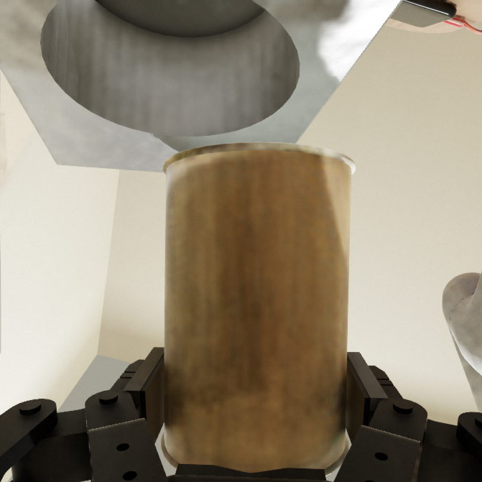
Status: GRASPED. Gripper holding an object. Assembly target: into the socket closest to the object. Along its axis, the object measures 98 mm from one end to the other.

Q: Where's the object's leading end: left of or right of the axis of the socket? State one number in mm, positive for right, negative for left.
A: 25.1
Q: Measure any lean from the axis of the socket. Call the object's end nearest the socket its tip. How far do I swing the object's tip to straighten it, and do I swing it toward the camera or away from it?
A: 10°, away from the camera
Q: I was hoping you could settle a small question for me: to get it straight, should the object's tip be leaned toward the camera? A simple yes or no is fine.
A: No
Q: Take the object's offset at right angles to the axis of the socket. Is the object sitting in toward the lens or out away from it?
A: out
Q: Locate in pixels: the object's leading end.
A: (258, 168)
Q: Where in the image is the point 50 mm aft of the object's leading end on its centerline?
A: (257, 309)
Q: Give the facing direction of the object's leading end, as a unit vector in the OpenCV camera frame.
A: [0.00, -1.00, -0.04]
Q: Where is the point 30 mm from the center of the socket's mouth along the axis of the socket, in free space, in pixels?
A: (175, 183)
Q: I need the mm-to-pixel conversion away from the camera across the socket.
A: 2.3
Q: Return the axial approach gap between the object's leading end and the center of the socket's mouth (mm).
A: 12.0 mm
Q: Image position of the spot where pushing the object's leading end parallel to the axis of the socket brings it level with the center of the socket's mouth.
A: (257, 136)
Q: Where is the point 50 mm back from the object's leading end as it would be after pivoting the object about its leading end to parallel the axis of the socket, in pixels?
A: (260, 309)
